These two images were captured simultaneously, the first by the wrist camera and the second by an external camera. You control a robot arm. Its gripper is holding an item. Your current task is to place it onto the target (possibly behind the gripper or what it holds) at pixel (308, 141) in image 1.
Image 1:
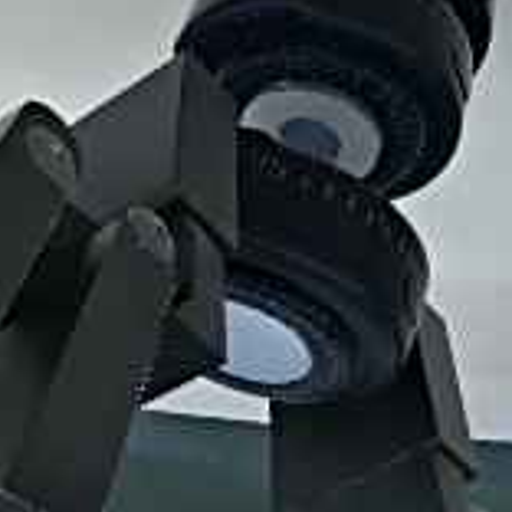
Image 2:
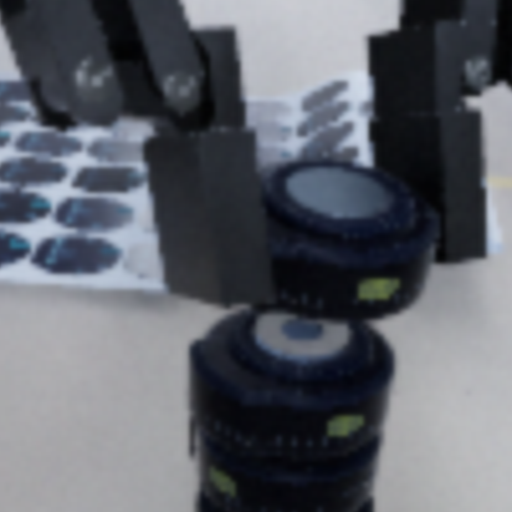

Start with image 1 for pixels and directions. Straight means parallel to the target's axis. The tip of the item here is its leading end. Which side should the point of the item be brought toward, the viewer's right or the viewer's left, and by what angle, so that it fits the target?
The viewer's left, 4.2°
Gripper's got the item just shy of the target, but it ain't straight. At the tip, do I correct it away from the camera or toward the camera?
Away
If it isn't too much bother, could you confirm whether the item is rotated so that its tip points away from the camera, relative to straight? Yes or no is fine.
No
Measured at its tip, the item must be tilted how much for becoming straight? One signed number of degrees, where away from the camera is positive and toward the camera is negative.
+3.7°
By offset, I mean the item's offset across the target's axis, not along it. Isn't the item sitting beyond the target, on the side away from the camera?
Yes
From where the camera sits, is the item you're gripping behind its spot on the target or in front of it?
Behind
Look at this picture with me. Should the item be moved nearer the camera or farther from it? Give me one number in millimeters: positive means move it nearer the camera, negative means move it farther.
+1.6 mm
